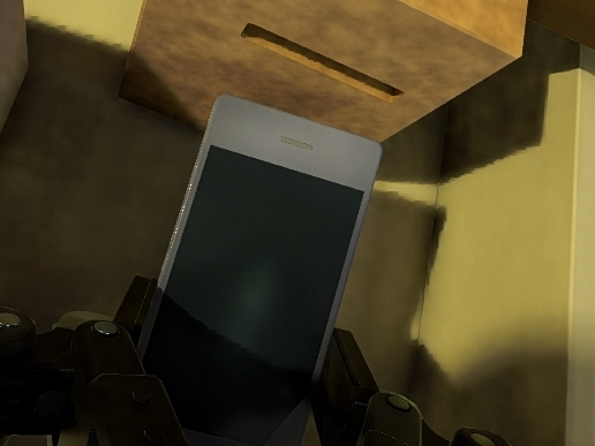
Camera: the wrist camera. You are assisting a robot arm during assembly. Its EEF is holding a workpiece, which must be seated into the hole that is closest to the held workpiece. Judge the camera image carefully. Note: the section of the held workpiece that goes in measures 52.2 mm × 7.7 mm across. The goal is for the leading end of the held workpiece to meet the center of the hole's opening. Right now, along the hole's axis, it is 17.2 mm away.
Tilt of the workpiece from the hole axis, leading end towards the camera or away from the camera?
towards
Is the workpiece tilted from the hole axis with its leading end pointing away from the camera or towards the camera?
towards
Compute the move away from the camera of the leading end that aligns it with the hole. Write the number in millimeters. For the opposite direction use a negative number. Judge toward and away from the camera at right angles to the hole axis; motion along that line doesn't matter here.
-4
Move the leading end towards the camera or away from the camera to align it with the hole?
towards
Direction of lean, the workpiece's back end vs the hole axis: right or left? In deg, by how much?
left, 1 degree
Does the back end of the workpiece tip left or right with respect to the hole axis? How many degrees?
left, 1 degree
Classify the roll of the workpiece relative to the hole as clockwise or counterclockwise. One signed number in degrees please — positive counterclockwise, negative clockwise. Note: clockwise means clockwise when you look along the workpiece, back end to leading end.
7
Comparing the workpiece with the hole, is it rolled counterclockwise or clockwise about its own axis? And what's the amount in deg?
counterclockwise, 7 degrees
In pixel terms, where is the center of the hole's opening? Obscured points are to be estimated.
[323, 64]
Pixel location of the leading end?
[302, 118]
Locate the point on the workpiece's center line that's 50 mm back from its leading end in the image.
[254, 280]
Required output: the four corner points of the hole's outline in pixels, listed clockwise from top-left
[248, 21], [405, 92], [391, 103], [239, 36]
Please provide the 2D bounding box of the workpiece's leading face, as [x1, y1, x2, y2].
[220, 88, 384, 145]
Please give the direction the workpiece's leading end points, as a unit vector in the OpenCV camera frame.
[0.29, -0.95, 0.11]
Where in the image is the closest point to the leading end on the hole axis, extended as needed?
[310, 113]
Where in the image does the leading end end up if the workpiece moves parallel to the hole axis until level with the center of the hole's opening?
[315, 70]
